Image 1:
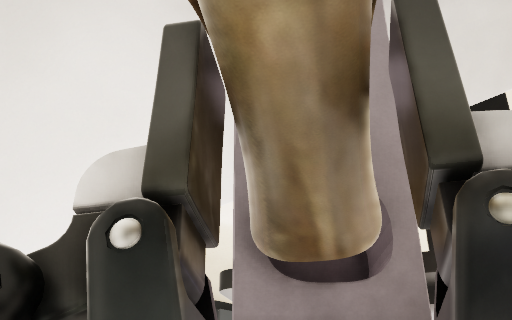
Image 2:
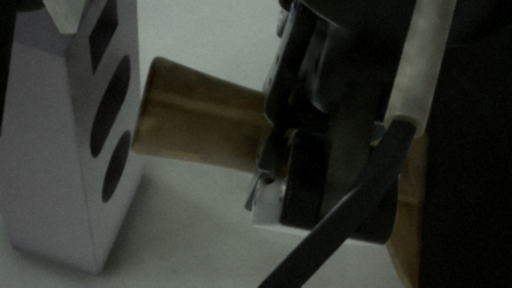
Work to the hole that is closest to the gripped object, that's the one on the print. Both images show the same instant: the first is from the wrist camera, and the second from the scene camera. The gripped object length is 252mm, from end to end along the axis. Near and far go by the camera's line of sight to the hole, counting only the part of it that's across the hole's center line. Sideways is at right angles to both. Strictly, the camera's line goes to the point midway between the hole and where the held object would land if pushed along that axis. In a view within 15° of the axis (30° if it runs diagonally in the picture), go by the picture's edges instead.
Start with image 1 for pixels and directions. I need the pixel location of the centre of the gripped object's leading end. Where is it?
[315, 218]
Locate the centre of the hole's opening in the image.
[327, 230]
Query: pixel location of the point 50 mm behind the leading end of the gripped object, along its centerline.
[296, 82]
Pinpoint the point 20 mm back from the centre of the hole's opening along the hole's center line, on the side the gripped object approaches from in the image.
[338, 202]
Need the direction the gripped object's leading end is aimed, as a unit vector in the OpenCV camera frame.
[0.15, 0.59, 0.79]
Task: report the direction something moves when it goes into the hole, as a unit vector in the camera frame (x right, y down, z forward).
[-0.01, 0.45, 0.89]
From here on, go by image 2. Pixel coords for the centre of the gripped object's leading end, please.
[141, 104]
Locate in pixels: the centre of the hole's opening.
[111, 106]
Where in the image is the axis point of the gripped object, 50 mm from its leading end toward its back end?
[283, 139]
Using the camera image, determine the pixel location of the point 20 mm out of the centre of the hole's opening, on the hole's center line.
[167, 124]
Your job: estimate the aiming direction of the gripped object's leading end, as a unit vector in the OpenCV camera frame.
[-0.96, -0.24, -0.14]
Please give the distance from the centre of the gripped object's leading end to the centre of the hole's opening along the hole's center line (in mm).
8.9 mm
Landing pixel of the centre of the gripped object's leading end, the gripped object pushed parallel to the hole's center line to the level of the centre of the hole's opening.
[116, 96]
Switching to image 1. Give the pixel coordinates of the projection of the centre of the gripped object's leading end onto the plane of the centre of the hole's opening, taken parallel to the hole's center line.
[311, 229]
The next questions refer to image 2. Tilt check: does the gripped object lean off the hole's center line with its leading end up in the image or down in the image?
down
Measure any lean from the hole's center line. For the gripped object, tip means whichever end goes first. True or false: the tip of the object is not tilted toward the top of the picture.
True
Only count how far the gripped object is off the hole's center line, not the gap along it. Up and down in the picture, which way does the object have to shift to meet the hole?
Down
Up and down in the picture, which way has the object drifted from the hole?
Up
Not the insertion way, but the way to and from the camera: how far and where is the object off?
2.4 mm too far from the camera
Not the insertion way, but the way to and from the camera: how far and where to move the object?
2.4 mm closer to the camera
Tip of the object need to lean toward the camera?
No
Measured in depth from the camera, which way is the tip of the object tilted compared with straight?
Toward the camera
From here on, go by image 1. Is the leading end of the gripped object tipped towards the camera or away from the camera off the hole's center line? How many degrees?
towards, 5.5°
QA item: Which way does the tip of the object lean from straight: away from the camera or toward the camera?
The tip leans 5.5° toward the camera.
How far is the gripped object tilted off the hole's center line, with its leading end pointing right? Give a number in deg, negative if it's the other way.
+12.5
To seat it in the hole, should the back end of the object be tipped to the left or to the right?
right
